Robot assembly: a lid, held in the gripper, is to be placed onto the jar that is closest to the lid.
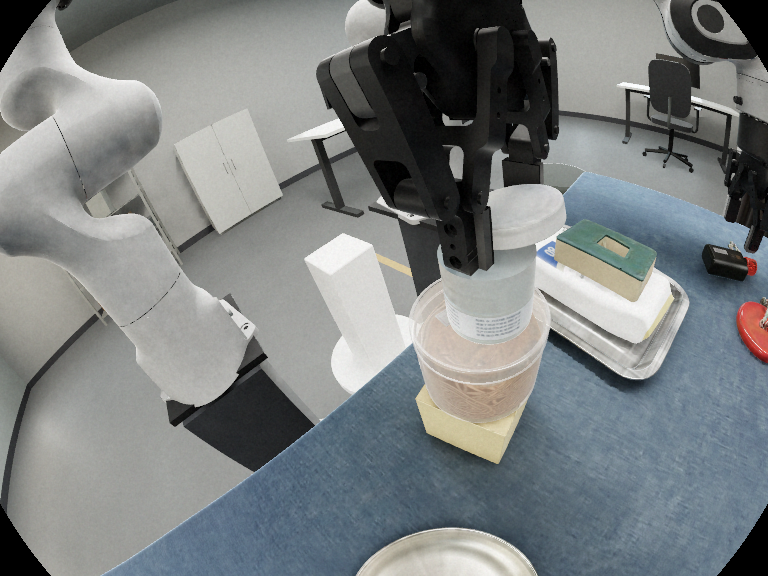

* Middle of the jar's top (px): (486, 247)
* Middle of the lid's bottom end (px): (514, 222)
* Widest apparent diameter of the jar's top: 99 px
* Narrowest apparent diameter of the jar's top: 57 px
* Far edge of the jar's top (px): (487, 222)
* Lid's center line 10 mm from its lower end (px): (510, 203)
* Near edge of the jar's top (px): (485, 280)
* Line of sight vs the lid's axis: 65°
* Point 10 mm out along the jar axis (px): (485, 229)
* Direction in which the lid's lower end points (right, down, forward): [0.39, 0.79, 0.47]
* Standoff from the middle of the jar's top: 7 mm
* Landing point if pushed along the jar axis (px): (514, 234)

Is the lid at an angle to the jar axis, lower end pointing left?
No

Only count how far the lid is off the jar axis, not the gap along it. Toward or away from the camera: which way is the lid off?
Away from the camera

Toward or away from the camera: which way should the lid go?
Toward the camera

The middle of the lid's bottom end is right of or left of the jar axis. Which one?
Right

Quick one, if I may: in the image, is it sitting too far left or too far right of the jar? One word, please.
right

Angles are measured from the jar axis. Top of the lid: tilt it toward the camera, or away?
Toward

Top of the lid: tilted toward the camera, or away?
Away
